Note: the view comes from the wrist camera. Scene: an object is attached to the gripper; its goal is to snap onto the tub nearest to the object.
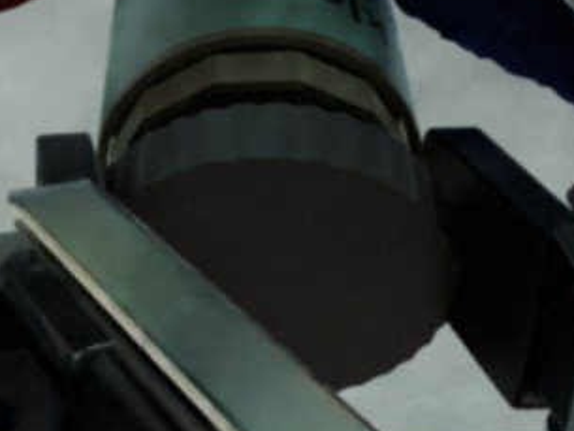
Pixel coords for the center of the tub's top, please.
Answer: (256, 205)

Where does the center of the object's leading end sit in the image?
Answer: (260, 238)

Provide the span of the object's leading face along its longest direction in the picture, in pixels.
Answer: 367 px

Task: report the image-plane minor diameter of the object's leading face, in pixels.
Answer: 246 px

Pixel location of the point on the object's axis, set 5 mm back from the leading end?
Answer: (261, 265)

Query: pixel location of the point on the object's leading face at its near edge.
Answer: (254, 102)

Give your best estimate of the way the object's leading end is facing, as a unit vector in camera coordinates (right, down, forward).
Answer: [0.13, -0.71, 0.69]

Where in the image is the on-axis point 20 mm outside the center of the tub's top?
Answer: (260, 303)

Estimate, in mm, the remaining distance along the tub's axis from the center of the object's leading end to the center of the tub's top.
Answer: 7.7 mm

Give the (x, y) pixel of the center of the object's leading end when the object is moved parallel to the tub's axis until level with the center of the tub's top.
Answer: (258, 202)

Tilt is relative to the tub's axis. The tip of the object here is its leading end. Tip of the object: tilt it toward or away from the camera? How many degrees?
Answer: Away, 6°

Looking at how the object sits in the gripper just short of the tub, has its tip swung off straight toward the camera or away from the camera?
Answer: Its tip has swung 6° toward the camera.

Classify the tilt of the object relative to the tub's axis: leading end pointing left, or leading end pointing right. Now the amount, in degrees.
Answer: 0°

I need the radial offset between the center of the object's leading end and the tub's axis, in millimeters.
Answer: 0.6 mm
